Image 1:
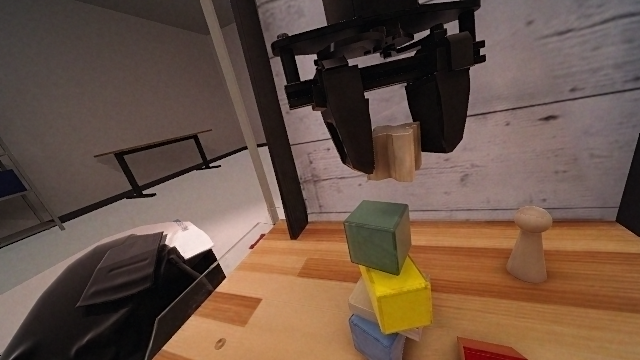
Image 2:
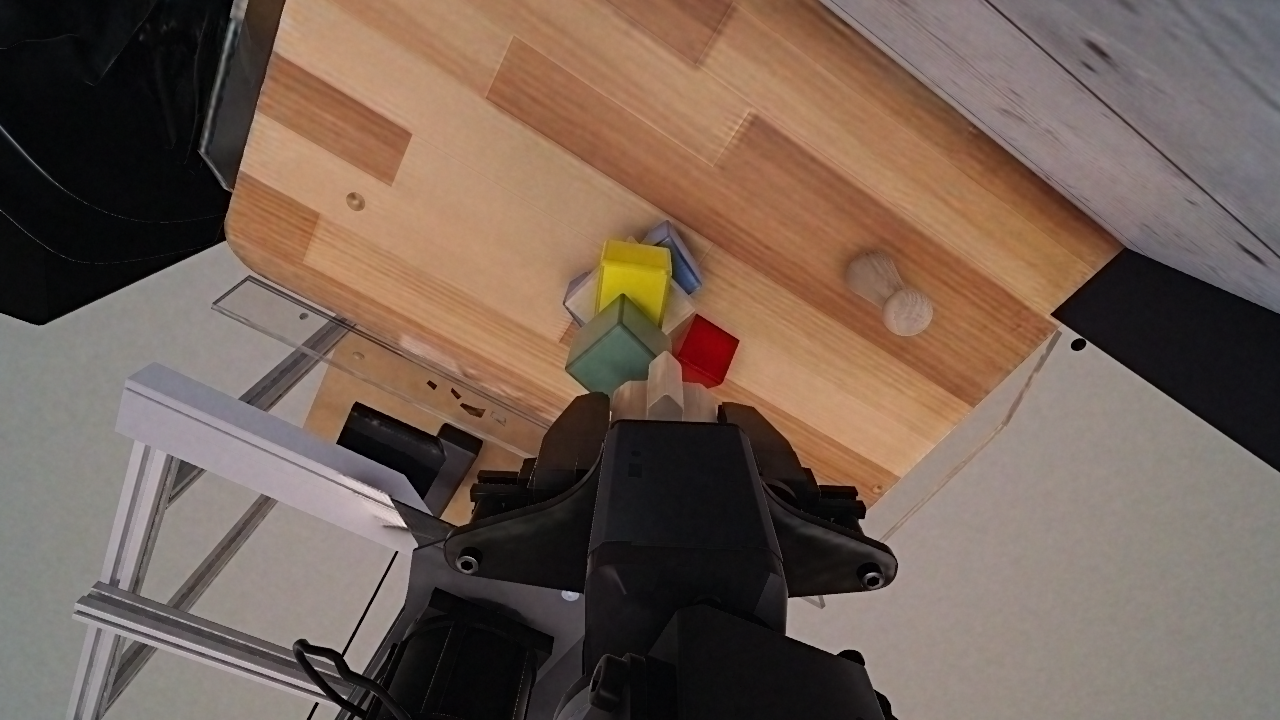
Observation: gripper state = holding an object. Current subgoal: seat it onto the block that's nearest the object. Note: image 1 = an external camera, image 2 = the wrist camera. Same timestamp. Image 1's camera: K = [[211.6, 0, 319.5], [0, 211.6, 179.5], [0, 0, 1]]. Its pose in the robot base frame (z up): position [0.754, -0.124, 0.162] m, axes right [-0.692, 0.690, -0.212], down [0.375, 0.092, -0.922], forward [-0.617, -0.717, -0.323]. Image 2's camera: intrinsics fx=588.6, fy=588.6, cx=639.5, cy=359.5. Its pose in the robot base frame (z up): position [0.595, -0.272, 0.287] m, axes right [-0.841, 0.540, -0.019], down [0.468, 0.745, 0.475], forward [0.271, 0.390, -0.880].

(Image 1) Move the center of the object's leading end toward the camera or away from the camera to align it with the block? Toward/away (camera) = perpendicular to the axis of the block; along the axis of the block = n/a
toward

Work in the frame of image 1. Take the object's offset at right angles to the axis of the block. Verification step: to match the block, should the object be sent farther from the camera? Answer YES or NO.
NO

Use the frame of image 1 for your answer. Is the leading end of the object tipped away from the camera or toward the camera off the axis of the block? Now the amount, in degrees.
2 degrees away

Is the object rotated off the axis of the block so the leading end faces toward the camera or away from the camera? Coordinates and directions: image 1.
away

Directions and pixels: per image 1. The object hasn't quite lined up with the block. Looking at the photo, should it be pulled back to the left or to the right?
It should be pulled back to the left.

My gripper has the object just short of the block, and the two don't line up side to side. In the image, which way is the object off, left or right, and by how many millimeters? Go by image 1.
Right, 13 mm

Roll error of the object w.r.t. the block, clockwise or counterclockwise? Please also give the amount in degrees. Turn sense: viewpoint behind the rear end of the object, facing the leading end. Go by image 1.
0 degrees
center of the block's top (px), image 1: (375, 212)
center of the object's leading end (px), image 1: (394, 172)
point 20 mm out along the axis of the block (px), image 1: (371, 180)
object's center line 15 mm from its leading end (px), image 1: (392, 147)
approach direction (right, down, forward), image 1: [0.21, 0.92, 0.32]
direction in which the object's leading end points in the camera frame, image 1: [0.22, 0.91, 0.36]
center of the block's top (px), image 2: (618, 373)
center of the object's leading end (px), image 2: (663, 394)
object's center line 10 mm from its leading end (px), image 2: (663, 411)
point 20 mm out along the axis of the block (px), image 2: (615, 402)
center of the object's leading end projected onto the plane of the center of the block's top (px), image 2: (662, 366)
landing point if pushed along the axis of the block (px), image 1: (397, 202)
